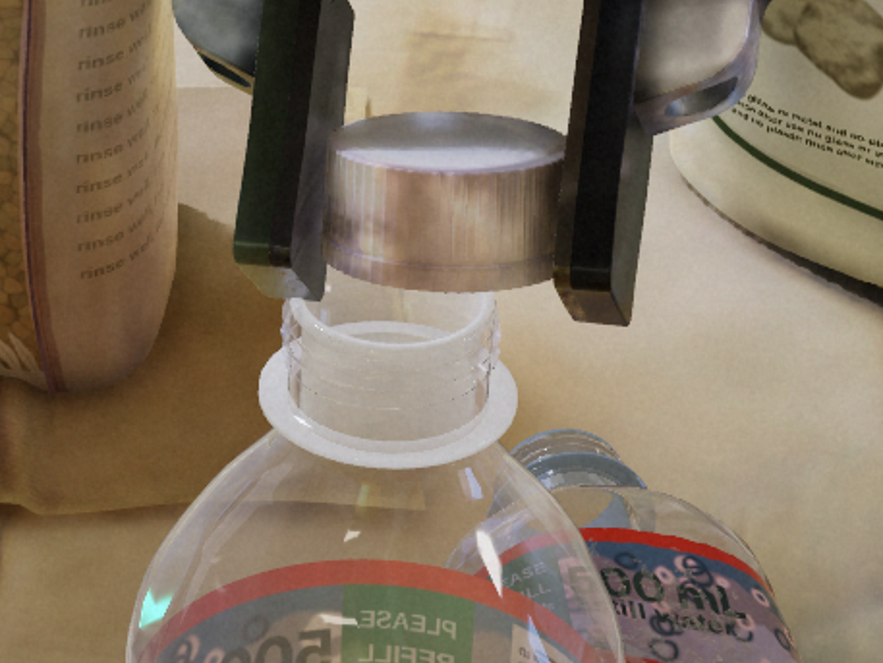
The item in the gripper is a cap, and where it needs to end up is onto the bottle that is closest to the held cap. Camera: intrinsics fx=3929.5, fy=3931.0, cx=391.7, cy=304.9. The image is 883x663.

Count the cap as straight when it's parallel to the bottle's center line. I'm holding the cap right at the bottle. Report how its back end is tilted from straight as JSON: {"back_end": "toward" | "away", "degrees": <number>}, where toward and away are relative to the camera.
{"back_end": "away", "degrees": 15}

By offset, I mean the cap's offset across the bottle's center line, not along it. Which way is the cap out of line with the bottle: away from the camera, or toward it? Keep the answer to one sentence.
It is out of line toward the camera.

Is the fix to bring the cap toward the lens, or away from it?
Away from the lens, 2.0 mm.

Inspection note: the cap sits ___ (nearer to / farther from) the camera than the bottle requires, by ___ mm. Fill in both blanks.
Nearer to, 2.0 mm

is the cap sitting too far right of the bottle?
yes

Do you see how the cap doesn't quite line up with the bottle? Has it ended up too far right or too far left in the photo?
It's ended up too far right.

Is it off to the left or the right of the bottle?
right
